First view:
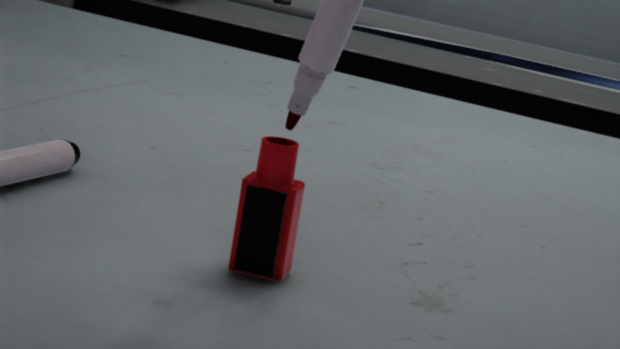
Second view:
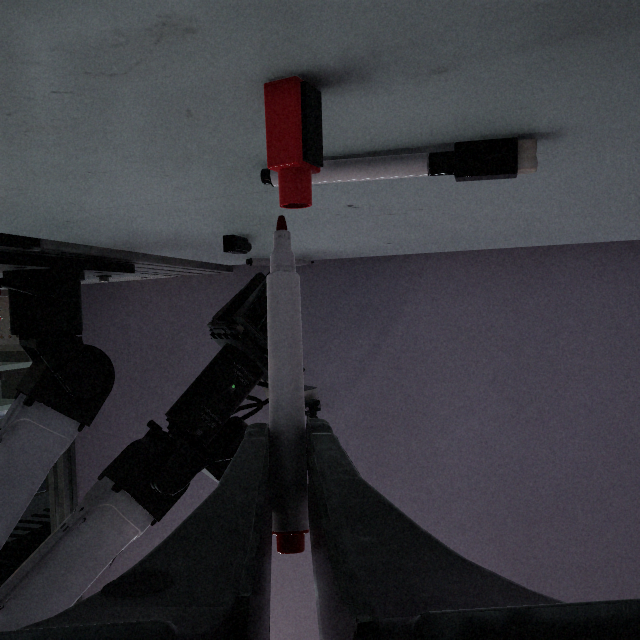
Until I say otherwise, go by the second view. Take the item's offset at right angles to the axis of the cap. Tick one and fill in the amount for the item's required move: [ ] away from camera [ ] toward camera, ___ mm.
Toward camera, 1.7 mm
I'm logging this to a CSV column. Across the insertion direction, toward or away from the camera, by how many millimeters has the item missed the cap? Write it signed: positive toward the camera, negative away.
-1.7
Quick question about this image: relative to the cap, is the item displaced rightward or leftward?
It's displaced leftward.
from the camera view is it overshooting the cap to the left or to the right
to the left
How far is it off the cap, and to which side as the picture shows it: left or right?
4.2 mm to the left
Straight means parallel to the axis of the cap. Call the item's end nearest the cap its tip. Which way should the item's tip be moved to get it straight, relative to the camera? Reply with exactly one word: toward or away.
toward
